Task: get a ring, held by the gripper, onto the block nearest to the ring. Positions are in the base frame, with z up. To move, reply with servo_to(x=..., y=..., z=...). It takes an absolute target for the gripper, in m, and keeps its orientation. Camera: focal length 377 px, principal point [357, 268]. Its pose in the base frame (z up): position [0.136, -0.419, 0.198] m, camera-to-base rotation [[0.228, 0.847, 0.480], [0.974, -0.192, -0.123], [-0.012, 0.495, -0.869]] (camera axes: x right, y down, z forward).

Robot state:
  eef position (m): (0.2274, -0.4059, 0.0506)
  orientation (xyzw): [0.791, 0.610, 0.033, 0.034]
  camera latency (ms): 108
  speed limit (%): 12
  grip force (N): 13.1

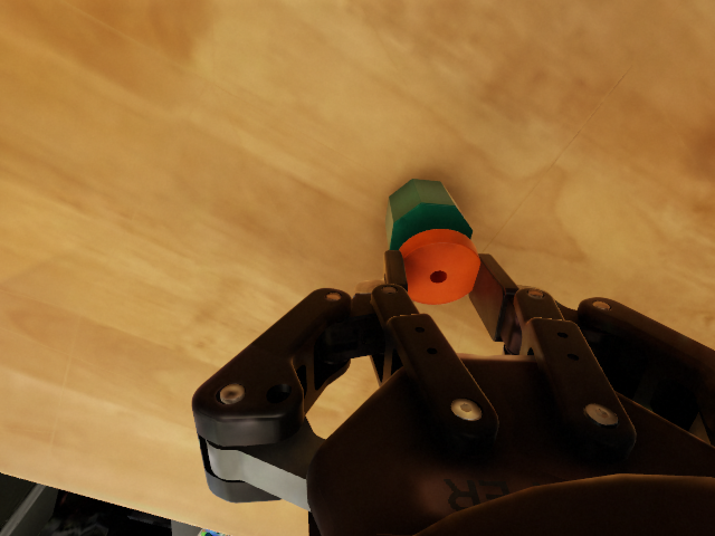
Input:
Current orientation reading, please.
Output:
[0.791, 0.610, 0.033, 0.034]
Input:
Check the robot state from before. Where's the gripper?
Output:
(0.2274, -0.4059, 0.0506)
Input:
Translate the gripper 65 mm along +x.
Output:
servo_to(x=0.2924, y=-0.4059, z=0.0506)
